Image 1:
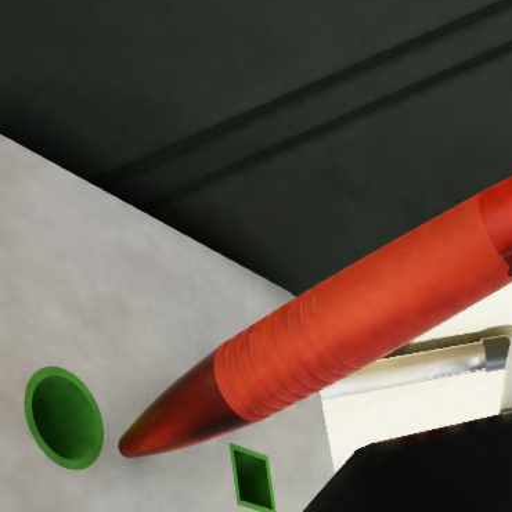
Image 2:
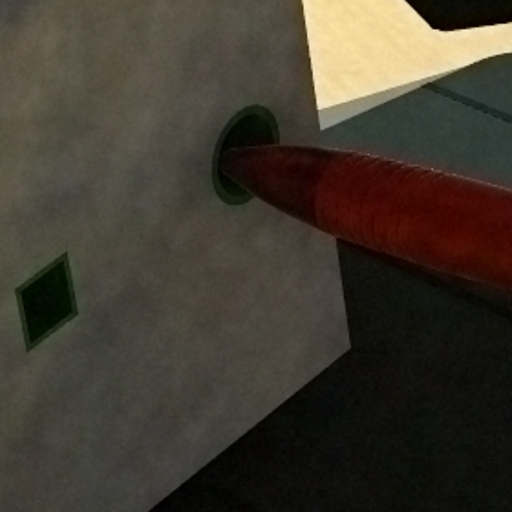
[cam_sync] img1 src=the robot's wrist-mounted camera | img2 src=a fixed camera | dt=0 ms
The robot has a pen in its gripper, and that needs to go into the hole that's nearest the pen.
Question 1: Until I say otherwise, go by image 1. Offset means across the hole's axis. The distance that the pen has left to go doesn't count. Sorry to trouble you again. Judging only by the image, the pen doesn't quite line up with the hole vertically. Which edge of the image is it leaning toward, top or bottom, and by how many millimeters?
Bottom, 6.8 mm
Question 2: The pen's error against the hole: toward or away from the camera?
Away
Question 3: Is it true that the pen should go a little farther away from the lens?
No
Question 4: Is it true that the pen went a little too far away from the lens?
Yes
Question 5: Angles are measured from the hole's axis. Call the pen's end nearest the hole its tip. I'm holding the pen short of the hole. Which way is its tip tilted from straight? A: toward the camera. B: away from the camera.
B
